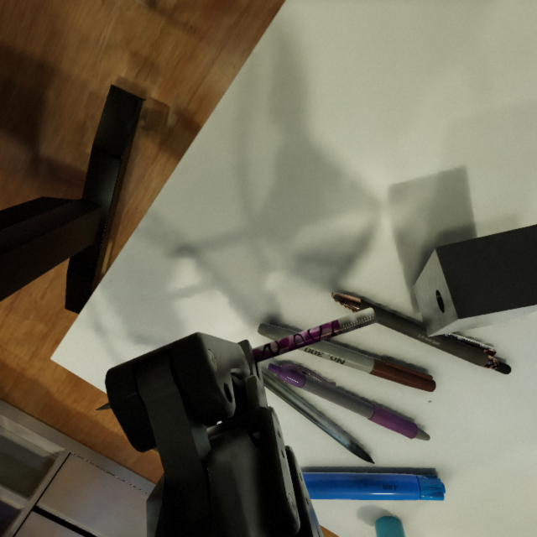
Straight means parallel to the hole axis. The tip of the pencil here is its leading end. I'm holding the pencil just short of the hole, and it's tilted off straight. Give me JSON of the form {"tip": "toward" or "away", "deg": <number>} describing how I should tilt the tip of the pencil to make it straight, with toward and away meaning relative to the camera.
{"tip": "toward", "deg": 2}
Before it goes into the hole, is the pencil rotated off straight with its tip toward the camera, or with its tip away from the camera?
It's rotated with its tip away from the camera.
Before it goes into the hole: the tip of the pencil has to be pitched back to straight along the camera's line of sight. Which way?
Toward the lens
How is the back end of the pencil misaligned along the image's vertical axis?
Tilted down
